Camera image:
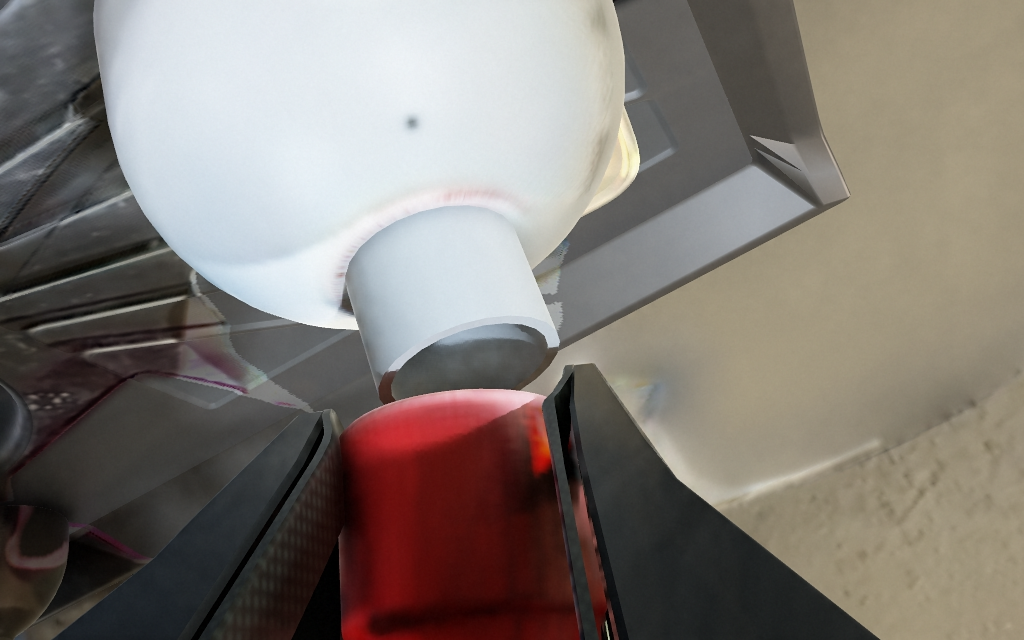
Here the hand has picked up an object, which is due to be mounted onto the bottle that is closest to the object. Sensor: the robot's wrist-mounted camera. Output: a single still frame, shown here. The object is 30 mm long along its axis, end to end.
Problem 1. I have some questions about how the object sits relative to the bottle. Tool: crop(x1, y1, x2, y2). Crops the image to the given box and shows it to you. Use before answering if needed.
crop(250, 140, 750, 640)
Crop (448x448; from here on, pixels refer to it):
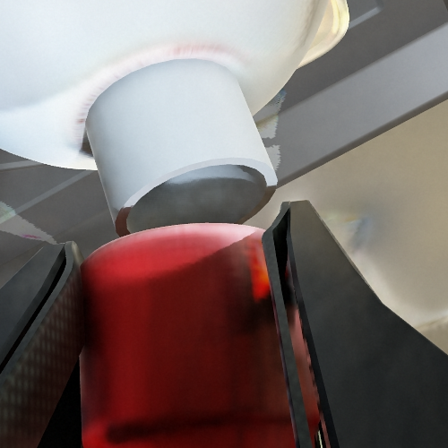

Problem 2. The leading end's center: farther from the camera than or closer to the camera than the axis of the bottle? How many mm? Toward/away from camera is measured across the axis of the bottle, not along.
1 mm closer

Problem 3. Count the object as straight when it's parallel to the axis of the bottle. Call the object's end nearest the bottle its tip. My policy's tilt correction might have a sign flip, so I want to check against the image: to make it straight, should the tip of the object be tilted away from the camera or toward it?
The tip should be tilted away from the camera.

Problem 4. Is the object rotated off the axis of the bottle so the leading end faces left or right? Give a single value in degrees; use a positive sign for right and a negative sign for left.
12.8

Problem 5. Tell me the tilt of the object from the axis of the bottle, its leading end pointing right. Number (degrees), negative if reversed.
12.8
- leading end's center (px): [187, 259]
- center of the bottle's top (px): [197, 206]
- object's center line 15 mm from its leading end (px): [198, 376]
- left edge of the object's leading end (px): [79, 273]
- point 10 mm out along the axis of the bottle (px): [221, 272]
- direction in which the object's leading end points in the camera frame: [-0.11, -0.90, 0.43]
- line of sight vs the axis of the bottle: 63.1 degrees
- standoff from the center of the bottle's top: 7 mm
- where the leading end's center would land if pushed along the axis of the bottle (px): [172, 212]
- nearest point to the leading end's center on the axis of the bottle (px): [214, 252]
